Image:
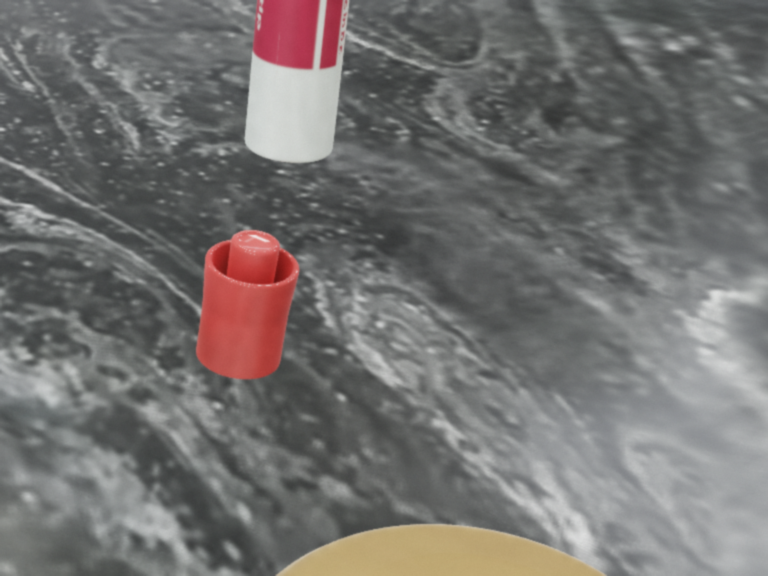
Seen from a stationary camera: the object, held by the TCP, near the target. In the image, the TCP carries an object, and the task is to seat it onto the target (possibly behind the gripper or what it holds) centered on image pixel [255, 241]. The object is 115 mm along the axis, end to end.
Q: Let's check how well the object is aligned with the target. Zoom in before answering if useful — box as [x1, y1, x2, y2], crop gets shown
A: [90, 0, 490, 400]
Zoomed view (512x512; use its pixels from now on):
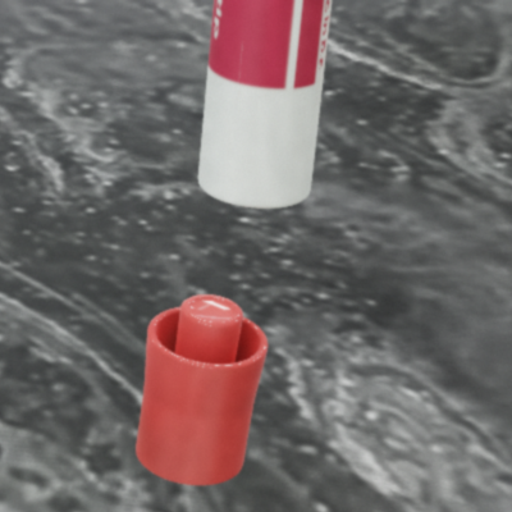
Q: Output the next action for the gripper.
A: Tilt the object's back end 3 degrees right and 6 degrees towards the camera, pivoting on its bottom. Shift the object 3 mm left and 1 mm away from the camera. Then guide it straight on.
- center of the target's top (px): (212, 308)
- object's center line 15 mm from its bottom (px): (263, 94)
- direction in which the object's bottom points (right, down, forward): [-0.11, 0.90, 0.41]
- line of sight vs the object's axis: 68 degrees
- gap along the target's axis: 22 mm
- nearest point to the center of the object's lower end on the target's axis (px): (232, 181)
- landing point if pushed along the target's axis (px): (233, 315)
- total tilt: 6 degrees
